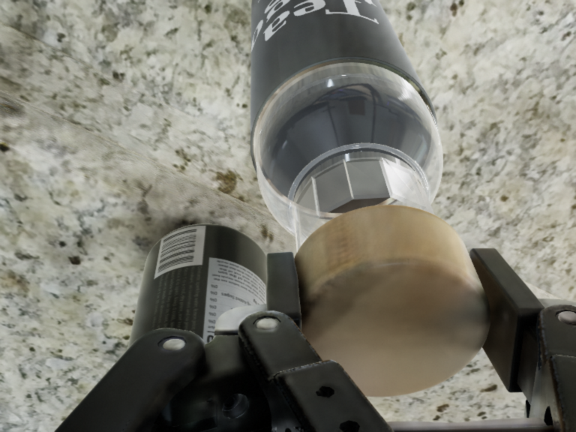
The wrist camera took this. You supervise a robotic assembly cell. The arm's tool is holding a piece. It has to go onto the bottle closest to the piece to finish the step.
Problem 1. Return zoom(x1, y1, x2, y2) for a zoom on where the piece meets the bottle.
zoom(210, 110, 520, 420)
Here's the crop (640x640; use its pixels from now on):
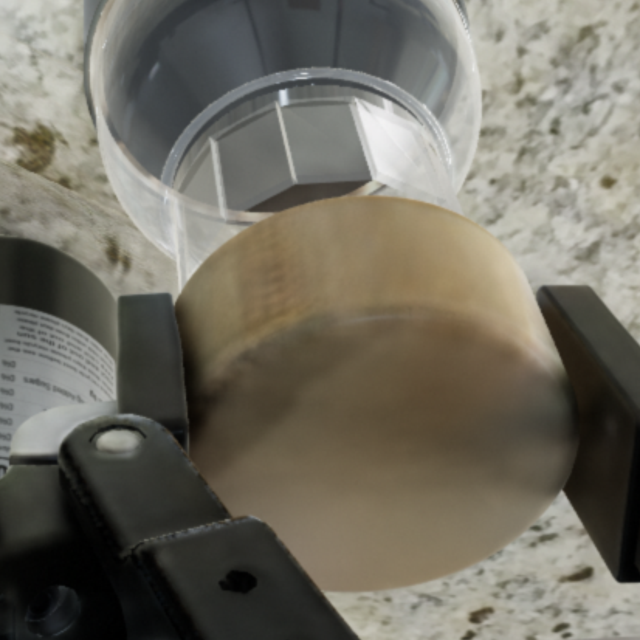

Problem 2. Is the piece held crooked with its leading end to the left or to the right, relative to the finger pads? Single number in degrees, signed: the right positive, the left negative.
0

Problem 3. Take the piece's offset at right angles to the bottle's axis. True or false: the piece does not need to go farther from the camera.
False

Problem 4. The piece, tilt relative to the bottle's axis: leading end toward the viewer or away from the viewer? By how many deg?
away, 1 deg

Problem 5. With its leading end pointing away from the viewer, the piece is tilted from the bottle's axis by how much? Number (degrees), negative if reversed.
1

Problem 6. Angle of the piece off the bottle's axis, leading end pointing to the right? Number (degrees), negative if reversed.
1
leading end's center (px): (347, 343)
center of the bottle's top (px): (328, 294)
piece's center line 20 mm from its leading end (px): (372, 452)
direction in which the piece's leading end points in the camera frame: [-0.03, -0.59, 0.81]
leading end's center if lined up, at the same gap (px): (342, 355)
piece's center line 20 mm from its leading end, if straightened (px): (375, 454)
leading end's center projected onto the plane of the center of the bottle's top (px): (332, 282)
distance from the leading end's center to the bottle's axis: 0.23 cm
